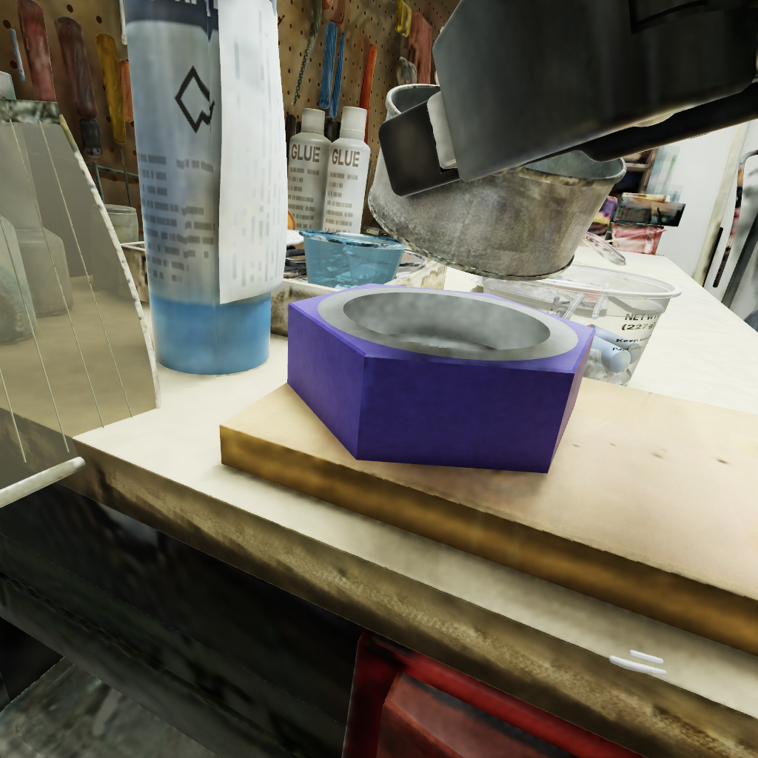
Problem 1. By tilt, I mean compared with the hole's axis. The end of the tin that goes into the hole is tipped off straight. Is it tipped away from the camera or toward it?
away
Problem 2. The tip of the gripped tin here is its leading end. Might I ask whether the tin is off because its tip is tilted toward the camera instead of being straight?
No
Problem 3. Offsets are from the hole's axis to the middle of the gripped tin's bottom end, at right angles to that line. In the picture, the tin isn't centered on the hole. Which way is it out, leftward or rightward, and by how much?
Rightward, 4.7 mm
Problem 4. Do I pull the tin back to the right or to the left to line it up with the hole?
left
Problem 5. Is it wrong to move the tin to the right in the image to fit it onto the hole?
Yes
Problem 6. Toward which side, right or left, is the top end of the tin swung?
right
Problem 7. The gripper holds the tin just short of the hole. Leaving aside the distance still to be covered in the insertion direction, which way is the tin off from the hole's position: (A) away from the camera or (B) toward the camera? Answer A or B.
A
